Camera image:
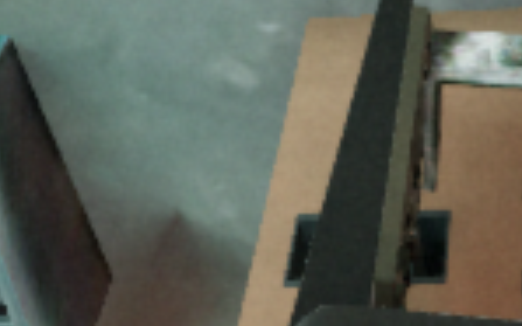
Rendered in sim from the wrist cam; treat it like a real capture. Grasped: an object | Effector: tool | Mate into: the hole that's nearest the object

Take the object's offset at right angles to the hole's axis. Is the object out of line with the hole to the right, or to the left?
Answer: right

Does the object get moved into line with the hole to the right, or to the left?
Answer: left

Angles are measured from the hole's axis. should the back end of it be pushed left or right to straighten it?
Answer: left
